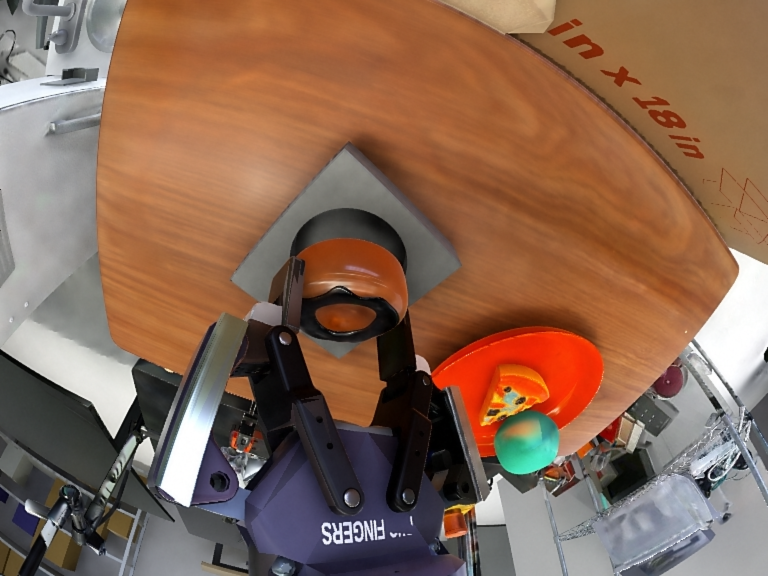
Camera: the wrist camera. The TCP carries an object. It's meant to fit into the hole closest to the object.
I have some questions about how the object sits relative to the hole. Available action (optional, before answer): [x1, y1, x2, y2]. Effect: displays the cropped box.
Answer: [210, 150, 420, 360]
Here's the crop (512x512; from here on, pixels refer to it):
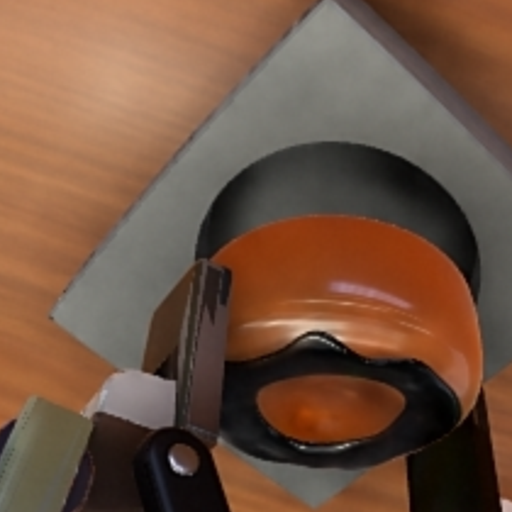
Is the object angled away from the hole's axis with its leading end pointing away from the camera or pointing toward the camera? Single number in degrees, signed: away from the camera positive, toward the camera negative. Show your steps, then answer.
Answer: Leading end at (331, 309)
20 mm back along its center line: (330, 388)
If it were straight, that would be at (323, 364)
The difference has a component of 27.0 px away from the camera
At about 4.16 px/mm, that's 27.0 / 4.16 = 6.5 mm
Its tail end leans asin(6.5 / 20) = 19° that way, so its leading end points toward the camera
Answer: -19
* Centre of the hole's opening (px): (335, 278)
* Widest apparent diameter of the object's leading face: 274 px
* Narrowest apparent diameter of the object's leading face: 175 px
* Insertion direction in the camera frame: [-0.01, -0.55, 0.84]
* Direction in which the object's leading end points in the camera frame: [-0.05, -0.80, 0.60]
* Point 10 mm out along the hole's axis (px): (332, 301)
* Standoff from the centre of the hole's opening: 13.1 mm
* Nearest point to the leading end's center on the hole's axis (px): (331, 309)
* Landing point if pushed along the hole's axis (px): (336, 278)
